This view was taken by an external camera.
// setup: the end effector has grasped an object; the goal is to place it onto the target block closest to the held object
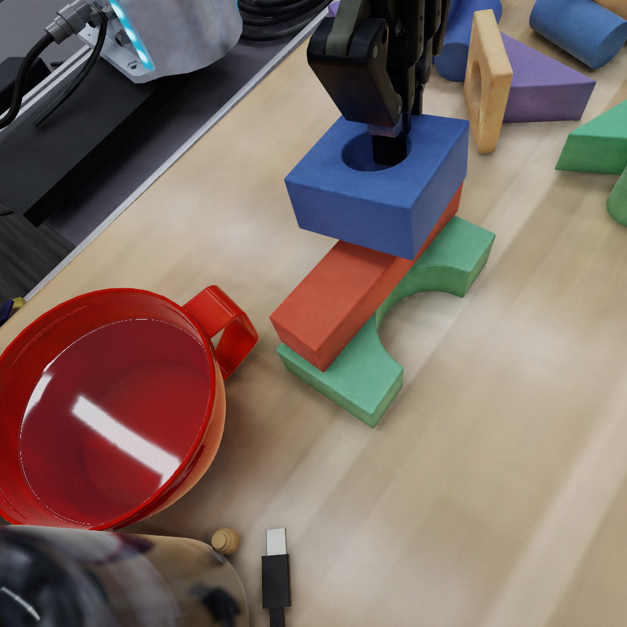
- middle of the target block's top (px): (371, 242)
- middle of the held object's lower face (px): (382, 202)
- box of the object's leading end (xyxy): [298, 154, 467, 262]
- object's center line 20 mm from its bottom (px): (379, 174)
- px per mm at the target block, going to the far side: 1.4
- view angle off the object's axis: 50.0°
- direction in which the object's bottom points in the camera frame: [0.20, 0.60, 0.77]
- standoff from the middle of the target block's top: 11.4 mm
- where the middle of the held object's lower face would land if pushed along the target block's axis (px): (382, 213)
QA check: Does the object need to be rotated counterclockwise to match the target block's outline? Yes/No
No
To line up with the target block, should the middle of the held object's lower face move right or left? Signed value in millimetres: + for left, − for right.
7.3
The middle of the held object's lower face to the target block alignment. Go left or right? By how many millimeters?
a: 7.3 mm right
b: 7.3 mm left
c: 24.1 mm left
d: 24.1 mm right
b
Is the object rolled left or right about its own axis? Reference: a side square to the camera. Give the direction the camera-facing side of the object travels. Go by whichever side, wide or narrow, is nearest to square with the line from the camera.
left
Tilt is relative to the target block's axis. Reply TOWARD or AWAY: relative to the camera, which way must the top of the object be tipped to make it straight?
TOWARD
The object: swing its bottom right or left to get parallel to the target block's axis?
left
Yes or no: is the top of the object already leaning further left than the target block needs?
yes
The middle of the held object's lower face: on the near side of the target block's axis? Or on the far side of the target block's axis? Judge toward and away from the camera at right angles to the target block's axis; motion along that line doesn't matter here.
far side
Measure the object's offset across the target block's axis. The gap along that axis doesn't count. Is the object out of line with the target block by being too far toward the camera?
No
